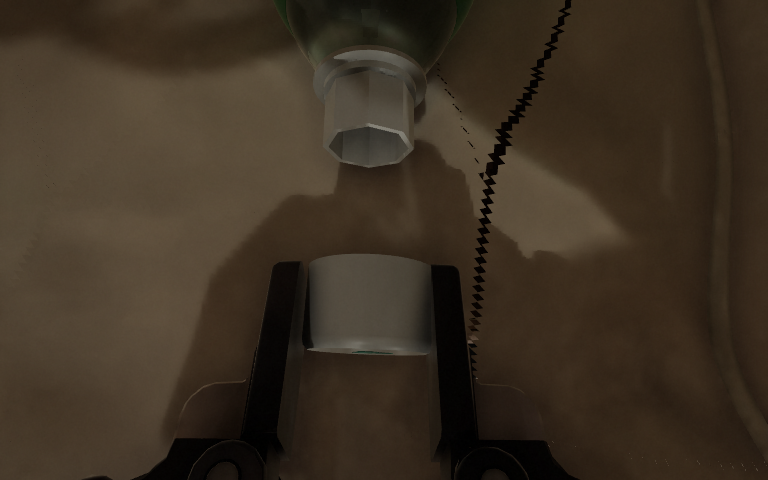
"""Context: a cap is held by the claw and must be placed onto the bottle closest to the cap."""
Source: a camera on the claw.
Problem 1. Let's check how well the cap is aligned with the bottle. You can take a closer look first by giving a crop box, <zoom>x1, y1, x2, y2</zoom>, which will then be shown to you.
<zoom>130, 0, 550, 420</zoom>
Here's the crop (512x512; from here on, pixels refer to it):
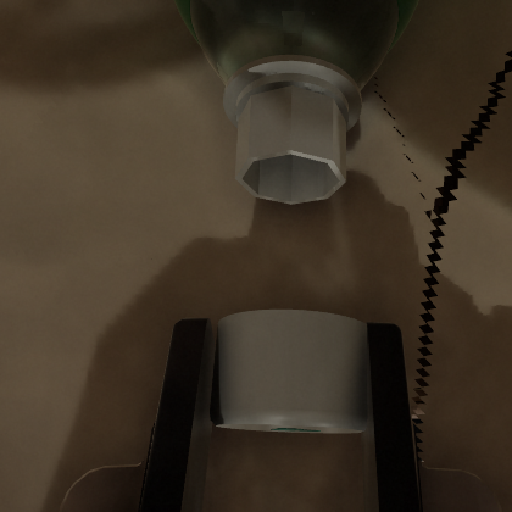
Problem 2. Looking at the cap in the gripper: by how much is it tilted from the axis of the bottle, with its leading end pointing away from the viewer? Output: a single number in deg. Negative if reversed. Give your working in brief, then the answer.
Leading end at (294, 329)
10 mm back along its center line: (292, 380)
If it were straight, that would be at (293, 380)
The difference has a component of 0.1 px toward the viewer
At about 0.61 px/mm, that's 0.1 / 0.61 = 0.2 mm
Its back end leans asin(0.2 / 10) = 1° that way, so its leading end points away from the viewer
=> 1
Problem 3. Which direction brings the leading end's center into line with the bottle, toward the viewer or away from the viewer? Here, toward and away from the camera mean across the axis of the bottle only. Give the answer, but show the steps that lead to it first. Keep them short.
Leading end at (294, 329), bottle at (290, 180)
Gap along the axis ≈ 34.7 mm
Pushed straight on, it lands at (299, 172)
Its miss has a component of 8.9 px toward the viewer
Scale that way ≈ 2.25 px/mm
Offset = 8.9 / 2.25 = 4.0 mm
=> Away
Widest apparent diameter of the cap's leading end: 154 px
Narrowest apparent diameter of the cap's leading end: 35 px
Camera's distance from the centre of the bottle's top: 11.9 cm
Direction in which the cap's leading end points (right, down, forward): [0.04, -0.95, 0.30]
